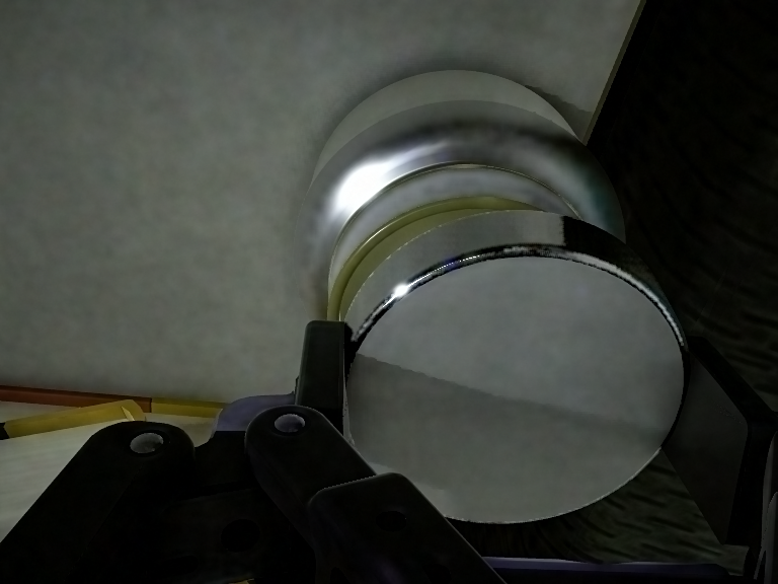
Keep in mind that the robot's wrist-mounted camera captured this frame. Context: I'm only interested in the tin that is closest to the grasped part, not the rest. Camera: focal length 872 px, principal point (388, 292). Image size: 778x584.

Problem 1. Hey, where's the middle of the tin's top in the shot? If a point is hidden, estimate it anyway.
(469, 327)
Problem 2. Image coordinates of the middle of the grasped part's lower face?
(503, 357)
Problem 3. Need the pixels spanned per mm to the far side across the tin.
3.8
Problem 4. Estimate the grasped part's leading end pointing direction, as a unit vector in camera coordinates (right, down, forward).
[-0.02, -0.53, 0.85]
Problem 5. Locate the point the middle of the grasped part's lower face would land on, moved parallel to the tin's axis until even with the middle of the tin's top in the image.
(493, 305)
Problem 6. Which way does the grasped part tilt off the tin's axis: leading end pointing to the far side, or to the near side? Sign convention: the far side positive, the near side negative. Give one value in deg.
0
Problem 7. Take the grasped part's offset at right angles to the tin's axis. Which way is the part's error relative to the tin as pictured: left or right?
Right
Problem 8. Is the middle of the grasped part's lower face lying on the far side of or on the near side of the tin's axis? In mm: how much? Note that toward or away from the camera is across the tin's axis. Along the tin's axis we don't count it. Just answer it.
4.4 mm to the near side
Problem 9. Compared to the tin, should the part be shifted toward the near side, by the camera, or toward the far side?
Toward the far side, 4.4 mm.
